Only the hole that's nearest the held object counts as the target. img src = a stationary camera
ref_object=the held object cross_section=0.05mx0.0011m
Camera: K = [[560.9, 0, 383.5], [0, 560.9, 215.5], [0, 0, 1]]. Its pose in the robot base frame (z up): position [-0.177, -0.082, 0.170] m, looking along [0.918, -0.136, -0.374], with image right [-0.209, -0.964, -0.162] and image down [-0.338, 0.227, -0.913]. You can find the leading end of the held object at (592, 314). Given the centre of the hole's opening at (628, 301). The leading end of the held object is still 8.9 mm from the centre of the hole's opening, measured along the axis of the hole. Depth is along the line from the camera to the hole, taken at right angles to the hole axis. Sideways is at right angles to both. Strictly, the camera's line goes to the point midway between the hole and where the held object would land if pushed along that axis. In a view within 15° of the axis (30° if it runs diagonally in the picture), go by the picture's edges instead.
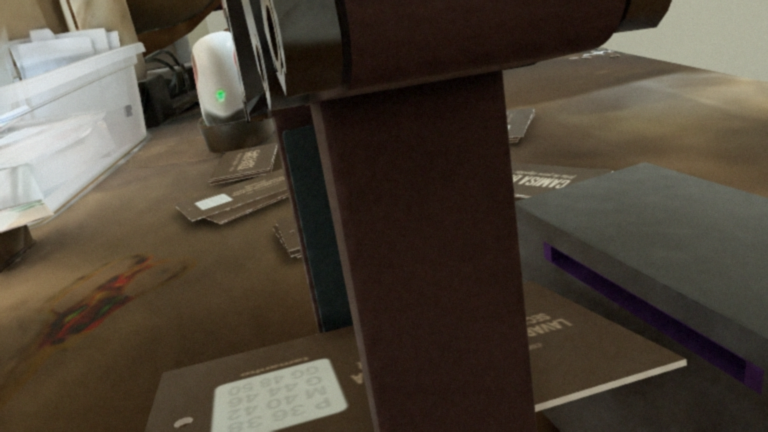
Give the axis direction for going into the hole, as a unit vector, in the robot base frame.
[0.13, -0.99, 0.00]
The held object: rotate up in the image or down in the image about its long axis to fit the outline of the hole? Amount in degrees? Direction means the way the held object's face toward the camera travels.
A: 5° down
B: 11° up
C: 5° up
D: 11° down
D
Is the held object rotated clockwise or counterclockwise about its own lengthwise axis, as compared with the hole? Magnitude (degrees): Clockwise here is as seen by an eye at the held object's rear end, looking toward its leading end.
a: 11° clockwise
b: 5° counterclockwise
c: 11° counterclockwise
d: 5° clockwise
c
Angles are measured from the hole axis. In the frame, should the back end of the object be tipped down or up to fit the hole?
down
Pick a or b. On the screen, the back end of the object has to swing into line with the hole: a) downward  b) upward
a
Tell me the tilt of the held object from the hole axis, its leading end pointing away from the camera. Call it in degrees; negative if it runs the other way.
-1
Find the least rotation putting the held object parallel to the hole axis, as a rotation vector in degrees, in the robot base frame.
[-3, 0, 4]
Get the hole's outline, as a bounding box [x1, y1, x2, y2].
[550, 246, 746, 383]
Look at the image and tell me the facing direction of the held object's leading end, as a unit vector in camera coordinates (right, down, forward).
[0.96, -0.20, 0.22]
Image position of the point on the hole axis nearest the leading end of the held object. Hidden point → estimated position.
(592, 314)
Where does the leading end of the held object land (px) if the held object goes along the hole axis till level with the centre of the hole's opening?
(628, 300)
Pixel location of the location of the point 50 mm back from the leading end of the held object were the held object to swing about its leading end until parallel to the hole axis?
(362, 400)
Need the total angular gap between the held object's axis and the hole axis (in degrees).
5°
